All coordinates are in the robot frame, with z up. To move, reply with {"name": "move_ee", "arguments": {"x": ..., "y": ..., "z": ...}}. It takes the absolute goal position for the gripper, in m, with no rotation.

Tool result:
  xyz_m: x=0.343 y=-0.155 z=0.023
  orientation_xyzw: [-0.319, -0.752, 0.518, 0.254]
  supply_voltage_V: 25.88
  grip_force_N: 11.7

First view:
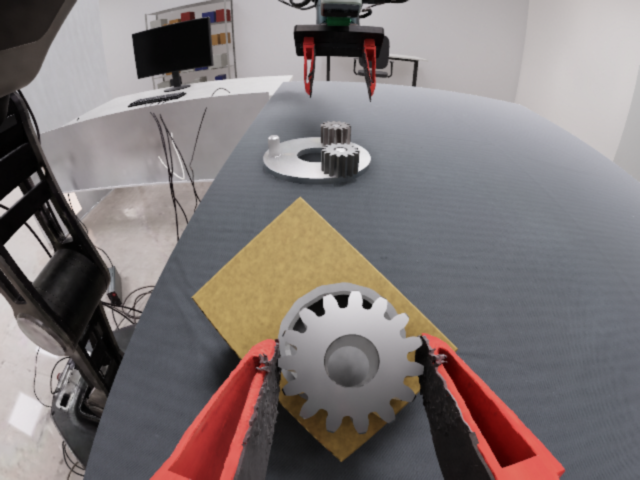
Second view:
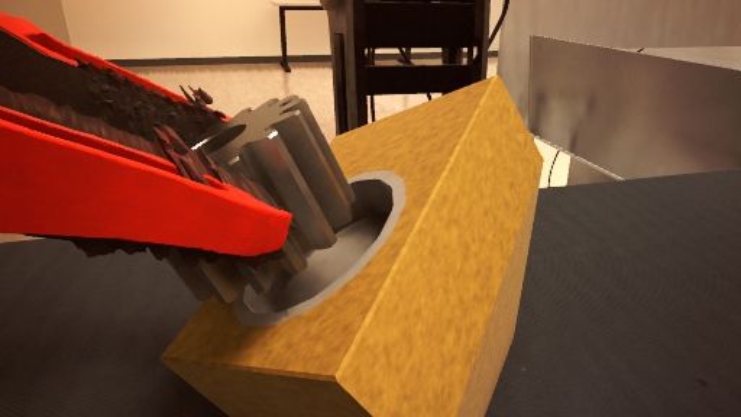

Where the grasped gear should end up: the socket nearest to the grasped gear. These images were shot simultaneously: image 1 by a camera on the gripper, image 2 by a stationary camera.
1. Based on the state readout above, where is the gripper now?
x=0.343 y=-0.155 z=0.023
